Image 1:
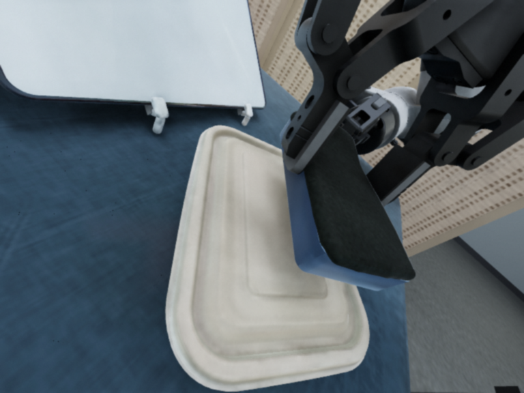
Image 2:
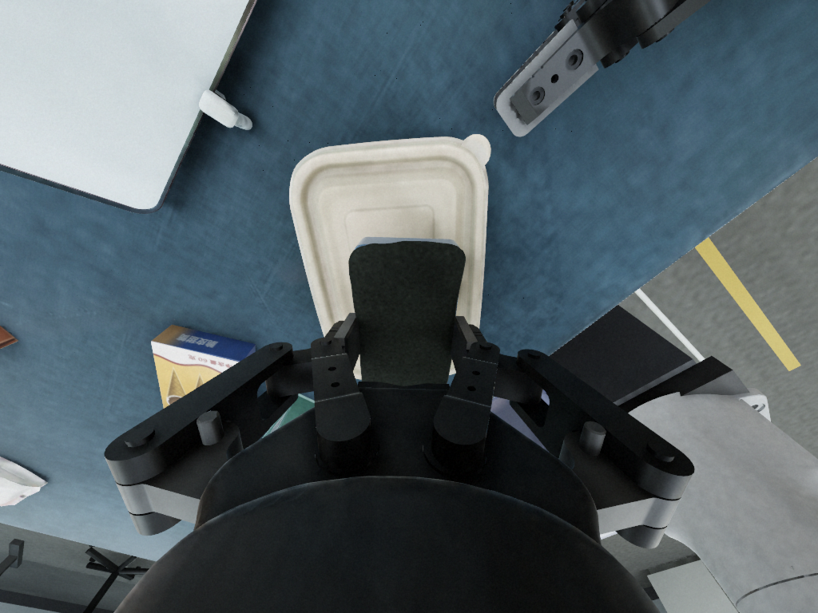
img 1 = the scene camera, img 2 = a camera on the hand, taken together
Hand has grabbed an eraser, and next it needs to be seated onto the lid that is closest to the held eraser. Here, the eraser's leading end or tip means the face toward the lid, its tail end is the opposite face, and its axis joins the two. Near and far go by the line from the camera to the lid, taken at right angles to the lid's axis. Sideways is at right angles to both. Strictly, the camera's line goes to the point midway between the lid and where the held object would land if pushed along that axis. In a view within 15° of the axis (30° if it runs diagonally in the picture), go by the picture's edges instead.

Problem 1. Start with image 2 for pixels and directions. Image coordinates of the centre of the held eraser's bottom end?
(406, 321)
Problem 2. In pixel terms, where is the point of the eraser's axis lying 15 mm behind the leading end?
(406, 335)
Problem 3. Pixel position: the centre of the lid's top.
(395, 291)
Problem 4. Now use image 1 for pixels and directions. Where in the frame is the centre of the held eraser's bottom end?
(319, 195)
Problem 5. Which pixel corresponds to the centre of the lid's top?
(279, 210)
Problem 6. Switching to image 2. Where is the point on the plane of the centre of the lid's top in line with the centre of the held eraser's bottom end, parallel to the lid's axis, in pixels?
(407, 299)
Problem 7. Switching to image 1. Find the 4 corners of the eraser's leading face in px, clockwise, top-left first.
(278, 131), (330, 160), (381, 293), (294, 270)
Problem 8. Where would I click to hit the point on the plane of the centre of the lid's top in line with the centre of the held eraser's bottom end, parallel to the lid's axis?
(290, 220)
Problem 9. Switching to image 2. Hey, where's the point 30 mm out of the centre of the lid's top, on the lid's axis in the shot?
(392, 313)
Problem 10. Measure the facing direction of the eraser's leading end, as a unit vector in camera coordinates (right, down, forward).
[0.00, -0.50, 0.87]
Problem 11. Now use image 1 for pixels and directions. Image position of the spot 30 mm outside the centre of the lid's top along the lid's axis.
(306, 184)
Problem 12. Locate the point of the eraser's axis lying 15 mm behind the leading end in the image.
(337, 179)
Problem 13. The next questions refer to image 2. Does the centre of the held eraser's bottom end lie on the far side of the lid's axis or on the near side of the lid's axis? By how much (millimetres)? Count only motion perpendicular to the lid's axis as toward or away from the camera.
Far side, 5 mm
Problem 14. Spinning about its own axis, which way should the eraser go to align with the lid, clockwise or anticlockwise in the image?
It should go anticlockwise.
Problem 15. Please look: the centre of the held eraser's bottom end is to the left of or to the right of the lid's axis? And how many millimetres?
Right, 9 mm
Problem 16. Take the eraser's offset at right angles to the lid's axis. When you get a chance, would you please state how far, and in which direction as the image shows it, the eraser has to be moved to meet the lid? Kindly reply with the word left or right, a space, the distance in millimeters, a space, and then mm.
left 9 mm
